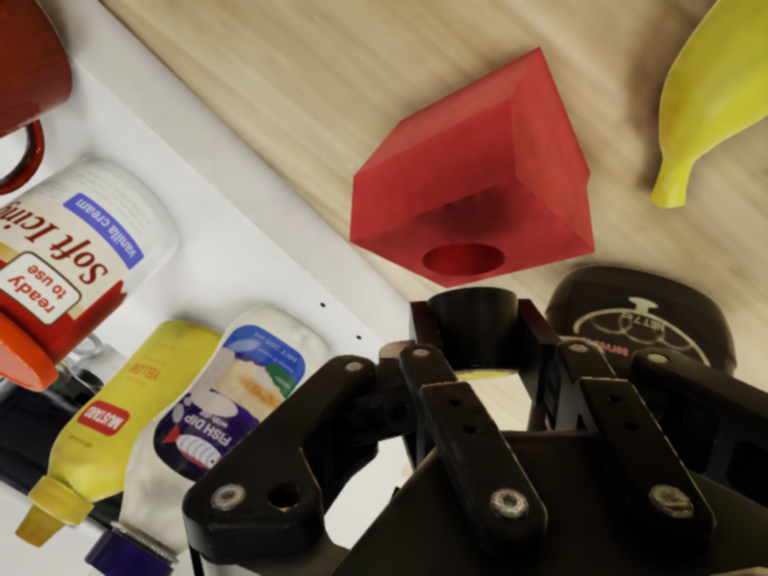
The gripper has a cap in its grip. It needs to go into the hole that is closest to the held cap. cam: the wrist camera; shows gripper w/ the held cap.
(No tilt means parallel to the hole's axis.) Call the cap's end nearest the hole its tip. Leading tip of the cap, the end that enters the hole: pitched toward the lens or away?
Toward the lens
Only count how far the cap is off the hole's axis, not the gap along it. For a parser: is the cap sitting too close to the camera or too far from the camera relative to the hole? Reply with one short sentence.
It is too close to the camera.
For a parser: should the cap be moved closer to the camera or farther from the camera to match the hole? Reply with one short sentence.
It should be moved farther from the camera.
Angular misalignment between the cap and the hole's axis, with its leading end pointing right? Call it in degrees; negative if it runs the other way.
-3
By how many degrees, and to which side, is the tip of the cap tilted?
3° to the left
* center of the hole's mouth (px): [463, 260]
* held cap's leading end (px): [471, 300]
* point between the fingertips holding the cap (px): [468, 325]
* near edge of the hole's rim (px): [462, 243]
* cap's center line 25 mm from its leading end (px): [477, 371]
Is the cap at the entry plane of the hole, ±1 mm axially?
no
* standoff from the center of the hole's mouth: 26 mm
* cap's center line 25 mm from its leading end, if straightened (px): [473, 370]
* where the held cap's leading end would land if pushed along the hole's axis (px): [468, 235]
